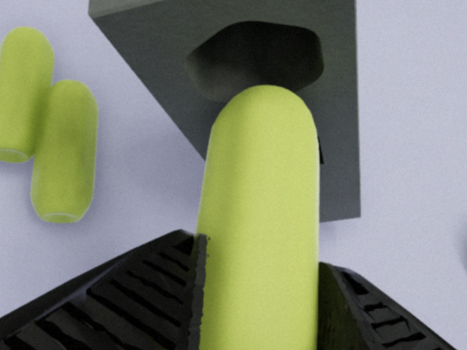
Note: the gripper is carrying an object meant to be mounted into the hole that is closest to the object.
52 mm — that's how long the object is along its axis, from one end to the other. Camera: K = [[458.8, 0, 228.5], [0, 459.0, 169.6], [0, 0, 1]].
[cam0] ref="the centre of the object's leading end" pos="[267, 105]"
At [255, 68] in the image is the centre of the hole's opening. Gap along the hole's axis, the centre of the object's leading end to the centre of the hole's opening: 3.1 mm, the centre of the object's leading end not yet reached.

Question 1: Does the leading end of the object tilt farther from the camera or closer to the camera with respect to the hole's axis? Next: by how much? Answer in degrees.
6.8 degrees farther
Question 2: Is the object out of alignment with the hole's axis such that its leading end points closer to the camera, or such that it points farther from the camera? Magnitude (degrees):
6.8 degrees farther
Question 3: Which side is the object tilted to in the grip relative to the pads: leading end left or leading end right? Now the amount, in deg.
2.5 degrees left
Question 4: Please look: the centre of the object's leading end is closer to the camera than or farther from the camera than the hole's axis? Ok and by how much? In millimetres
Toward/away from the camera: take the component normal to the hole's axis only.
8.3 mm farther
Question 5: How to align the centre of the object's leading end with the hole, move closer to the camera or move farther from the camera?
Closer
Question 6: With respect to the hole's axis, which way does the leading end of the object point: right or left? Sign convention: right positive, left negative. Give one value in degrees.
+8.6
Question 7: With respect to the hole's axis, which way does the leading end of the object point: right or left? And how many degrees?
8.6 degrees right
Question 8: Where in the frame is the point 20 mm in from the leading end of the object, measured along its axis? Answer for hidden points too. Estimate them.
[260, 198]
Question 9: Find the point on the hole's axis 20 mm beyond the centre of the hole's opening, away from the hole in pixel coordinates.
[265, 169]
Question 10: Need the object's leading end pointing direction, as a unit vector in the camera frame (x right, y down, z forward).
[0.10, -0.87, 0.49]
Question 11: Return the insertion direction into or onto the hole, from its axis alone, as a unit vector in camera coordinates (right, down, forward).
[-0.06, -0.91, 0.40]
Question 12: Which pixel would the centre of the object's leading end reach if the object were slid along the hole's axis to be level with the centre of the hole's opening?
[266, 92]
